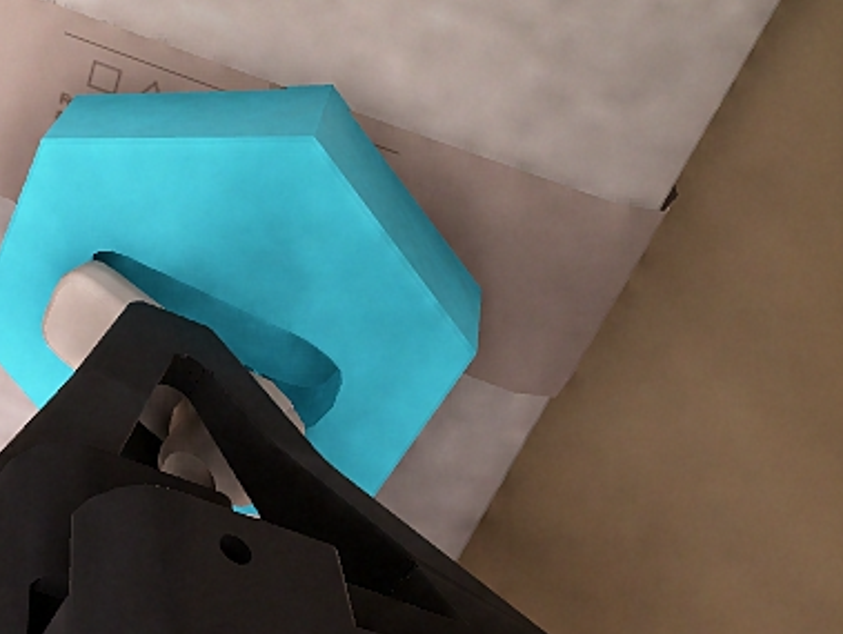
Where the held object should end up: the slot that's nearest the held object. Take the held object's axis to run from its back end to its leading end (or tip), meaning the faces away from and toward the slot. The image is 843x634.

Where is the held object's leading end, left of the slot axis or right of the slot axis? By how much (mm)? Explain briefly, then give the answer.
Leading end at x=182, y=368, slot at x=204, y=342
Gap along the axis ≈ 8.6 mm
Pushed straight in, it lands at x=195, y=337
Its miss has a component of 9.8 px left
Scale that way ≈ 6.05 px/mm
Offset = 9.8 / 6.05 = 1.6 mm
Answer: left, 1.6 mm
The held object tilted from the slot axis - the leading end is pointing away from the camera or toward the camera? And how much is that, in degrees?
away, 4°
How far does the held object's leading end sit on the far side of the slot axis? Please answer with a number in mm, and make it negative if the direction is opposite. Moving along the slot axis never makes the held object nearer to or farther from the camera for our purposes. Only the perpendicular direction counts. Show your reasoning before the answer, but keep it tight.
Leading end at x=182, y=368, slot at x=204, y=342
Gap along the axis ≈ 8.6 mm
Pushed straight in, it lands at x=195, y=337
Its miss has a component of 1.4 px toward the camera
Scale that way ≈ 4.68 px/mm
Offset = 1.4 / 4.68 = 0.3 mm
Answer: -0.3
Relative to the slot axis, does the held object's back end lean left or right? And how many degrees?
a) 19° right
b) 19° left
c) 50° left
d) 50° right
b
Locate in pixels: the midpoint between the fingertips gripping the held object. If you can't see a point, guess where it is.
x=142, y=362
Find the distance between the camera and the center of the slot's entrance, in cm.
20.2 cm
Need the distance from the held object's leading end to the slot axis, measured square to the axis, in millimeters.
1.7 mm
